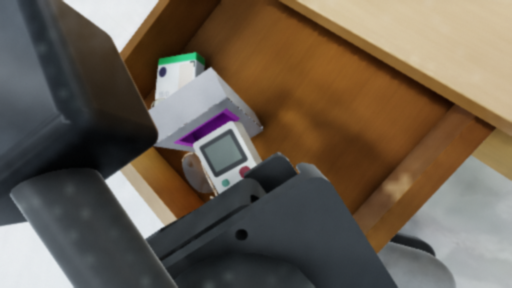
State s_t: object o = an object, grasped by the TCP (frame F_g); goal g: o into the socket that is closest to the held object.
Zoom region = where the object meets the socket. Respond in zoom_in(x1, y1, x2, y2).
zoom_in(160, 60, 280, 180)
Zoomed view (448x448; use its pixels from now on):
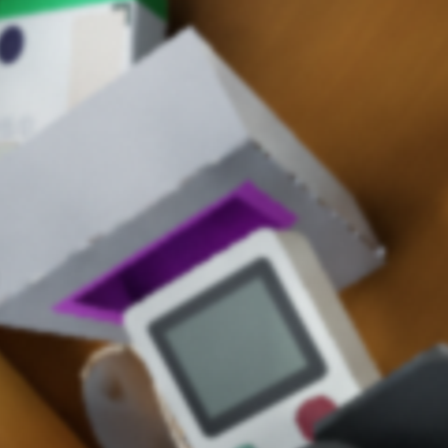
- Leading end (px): (213, 269)
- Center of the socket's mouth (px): (182, 261)
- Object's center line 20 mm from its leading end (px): (254, 345)
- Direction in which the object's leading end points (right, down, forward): [-0.48, -0.88, 0.03]
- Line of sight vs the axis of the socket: 67°
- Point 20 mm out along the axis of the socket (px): (218, 335)
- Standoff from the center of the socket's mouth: 6 mm
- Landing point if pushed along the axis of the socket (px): (202, 248)
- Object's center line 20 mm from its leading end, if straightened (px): (250, 344)
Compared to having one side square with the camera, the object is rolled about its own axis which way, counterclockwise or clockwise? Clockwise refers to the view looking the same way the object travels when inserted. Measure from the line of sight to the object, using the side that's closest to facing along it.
Counterclockwise
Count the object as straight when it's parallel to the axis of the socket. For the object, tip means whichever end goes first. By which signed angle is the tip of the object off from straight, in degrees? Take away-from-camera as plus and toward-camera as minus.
-11°
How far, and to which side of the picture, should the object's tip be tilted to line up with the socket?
2° to the right
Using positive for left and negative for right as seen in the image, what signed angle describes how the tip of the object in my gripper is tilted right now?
2°
